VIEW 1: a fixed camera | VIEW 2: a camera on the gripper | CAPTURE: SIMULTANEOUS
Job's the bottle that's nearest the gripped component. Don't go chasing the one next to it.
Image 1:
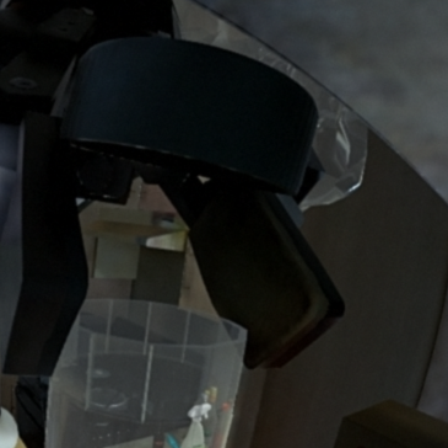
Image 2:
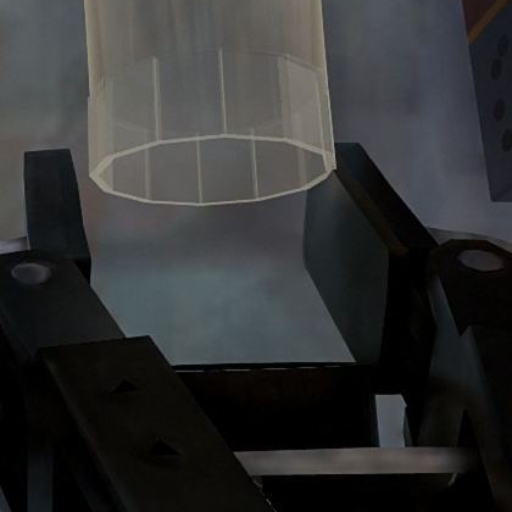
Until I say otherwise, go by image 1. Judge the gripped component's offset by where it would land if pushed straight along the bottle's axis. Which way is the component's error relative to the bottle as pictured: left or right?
Right
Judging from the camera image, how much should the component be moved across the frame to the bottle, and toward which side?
1 mm toward the left
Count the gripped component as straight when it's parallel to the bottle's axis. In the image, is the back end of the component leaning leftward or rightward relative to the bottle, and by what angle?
Rightward, 5°
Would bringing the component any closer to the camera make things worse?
Yes
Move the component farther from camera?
Yes
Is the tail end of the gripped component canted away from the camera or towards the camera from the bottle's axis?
towards
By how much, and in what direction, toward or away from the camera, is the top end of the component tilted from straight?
6° toward the camera
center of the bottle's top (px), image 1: (150, 317)
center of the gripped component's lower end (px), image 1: (178, 166)
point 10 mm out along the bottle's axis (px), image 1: (158, 262)
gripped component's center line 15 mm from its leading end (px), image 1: (198, 83)
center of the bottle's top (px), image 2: (211, 174)
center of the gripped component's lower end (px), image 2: (218, 365)
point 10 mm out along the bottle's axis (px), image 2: (215, 242)
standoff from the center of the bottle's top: 27 mm
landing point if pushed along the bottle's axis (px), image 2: (208, 178)
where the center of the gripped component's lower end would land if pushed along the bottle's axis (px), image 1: (156, 321)
